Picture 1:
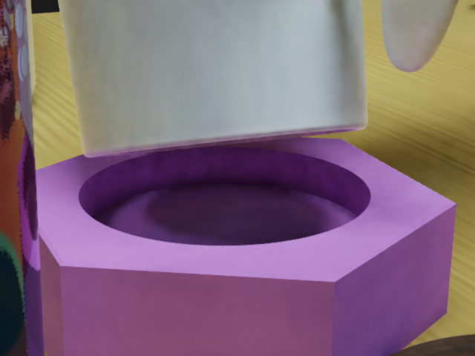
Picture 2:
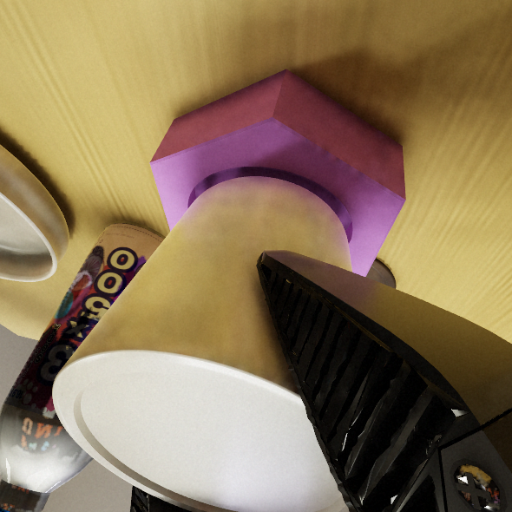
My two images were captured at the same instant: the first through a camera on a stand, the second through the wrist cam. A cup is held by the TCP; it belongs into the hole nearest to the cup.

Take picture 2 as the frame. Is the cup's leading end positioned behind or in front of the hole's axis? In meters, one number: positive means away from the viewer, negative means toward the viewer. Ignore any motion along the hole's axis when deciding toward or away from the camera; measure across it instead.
0.000
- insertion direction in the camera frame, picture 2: [0.25, -0.77, 0.59]
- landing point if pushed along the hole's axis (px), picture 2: (266, 225)
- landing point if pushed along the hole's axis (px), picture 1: (226, 189)
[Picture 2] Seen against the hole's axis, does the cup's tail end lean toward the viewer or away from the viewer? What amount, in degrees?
toward, 19°
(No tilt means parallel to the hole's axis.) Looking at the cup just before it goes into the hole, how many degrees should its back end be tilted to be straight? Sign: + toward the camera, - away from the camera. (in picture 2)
-19°
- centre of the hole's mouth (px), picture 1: (225, 190)
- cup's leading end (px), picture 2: (261, 247)
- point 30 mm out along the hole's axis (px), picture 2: (253, 278)
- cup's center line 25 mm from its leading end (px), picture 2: (251, 284)
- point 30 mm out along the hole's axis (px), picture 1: (226, 84)
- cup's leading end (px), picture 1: (226, 144)
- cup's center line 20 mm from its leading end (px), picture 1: (219, 71)
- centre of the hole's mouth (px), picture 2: (265, 225)
